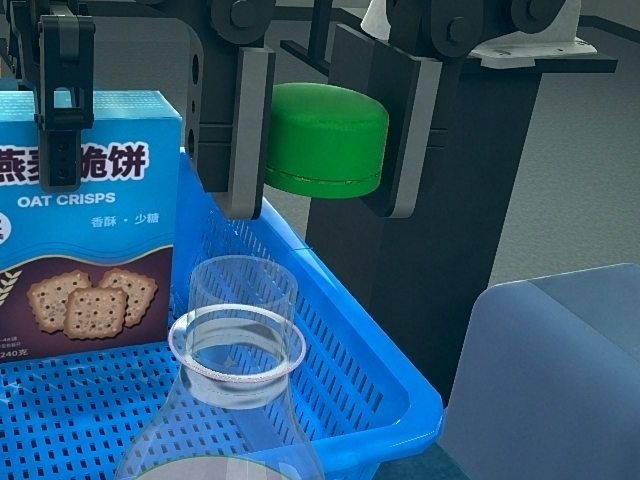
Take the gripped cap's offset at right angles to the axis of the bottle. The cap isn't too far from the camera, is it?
Yes, it is.
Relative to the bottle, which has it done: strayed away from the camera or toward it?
away
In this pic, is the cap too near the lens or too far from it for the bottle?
Too far
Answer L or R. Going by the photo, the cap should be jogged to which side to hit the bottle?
L
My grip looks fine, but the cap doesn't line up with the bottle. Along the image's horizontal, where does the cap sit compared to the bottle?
To the right of it.
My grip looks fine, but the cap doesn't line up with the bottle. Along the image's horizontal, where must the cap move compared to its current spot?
To the left of it.
